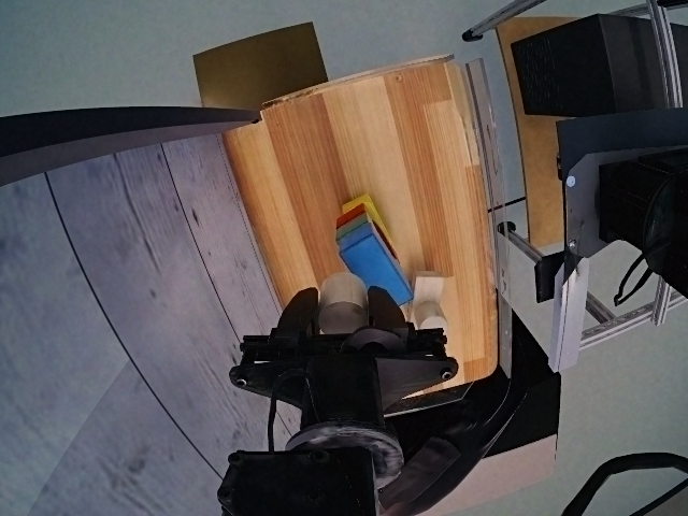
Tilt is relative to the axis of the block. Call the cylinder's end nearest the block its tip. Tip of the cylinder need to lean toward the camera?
No
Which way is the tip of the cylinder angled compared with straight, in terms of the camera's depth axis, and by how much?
Toward the camera, 6°
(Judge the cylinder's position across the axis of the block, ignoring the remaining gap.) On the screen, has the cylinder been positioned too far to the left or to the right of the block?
It has been positioned too far to the left.
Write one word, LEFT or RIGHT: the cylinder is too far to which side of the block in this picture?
LEFT
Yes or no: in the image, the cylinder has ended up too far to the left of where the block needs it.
Yes
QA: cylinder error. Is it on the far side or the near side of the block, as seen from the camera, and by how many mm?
Near side, 7.0 mm
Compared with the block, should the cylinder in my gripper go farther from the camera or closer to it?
It should go farther from the camera.
